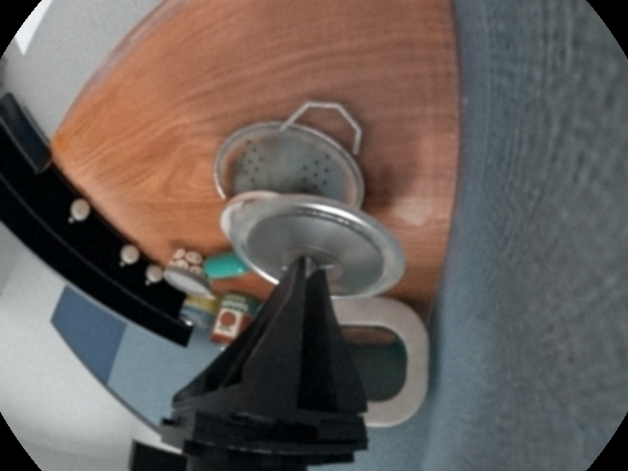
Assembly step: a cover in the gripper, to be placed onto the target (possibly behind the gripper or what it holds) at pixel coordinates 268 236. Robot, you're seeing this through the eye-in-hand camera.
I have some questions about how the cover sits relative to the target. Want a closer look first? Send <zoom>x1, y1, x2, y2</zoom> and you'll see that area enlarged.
<zoom>130, 40, 490, 400</zoom>
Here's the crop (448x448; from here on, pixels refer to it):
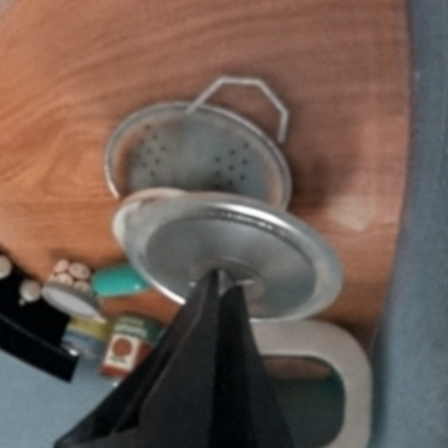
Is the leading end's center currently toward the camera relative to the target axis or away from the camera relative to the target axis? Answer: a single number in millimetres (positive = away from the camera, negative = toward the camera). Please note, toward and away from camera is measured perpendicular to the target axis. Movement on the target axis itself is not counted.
0.0
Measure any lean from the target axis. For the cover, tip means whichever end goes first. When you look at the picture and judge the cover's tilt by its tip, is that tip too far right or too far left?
The tip is too far right.
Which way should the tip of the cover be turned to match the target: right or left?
Left
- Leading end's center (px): (228, 274)
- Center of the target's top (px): (172, 244)
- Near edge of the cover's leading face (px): (262, 201)
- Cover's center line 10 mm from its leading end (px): (224, 292)
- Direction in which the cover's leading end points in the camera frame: [0.21, -0.79, 0.58]
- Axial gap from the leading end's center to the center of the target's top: 7.3 mm
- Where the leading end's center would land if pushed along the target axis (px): (231, 260)
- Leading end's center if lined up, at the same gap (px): (167, 257)
